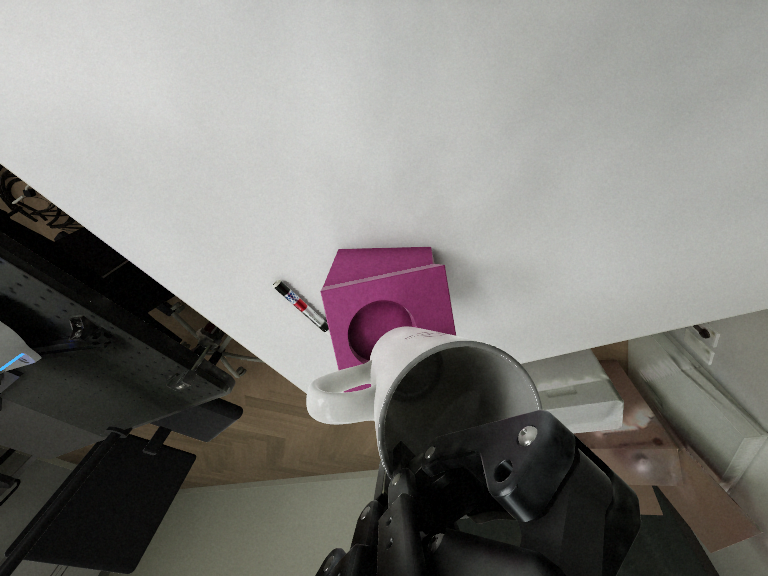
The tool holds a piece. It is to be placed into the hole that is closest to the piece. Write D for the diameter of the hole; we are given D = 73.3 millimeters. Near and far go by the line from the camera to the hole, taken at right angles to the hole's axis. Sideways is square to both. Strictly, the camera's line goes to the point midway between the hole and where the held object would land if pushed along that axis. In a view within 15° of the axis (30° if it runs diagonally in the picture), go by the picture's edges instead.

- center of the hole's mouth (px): x=383, y=334
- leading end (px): x=406, y=363
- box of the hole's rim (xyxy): [347, 300, 416, 368]
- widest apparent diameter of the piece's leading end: 75 px
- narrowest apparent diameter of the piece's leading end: 71 px
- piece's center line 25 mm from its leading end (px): x=412, y=370
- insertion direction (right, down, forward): [-0.16, -0.11, 0.98]
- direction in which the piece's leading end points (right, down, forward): [-0.14, 0.03, 0.99]
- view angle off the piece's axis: 18.7 degrees
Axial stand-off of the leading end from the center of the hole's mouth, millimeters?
Hard to tell from this far: roughly 24 to 53 mm. A closer look would settle it.
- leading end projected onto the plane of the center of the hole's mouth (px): x=399, y=351
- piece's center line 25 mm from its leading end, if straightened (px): x=413, y=374
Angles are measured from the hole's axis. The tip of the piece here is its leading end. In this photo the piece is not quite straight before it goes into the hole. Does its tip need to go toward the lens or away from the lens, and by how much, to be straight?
Toward the lens, 7.5°
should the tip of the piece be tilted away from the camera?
no
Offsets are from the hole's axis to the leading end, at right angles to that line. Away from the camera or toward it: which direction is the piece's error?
Away from the camera.
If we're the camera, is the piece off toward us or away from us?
away from us
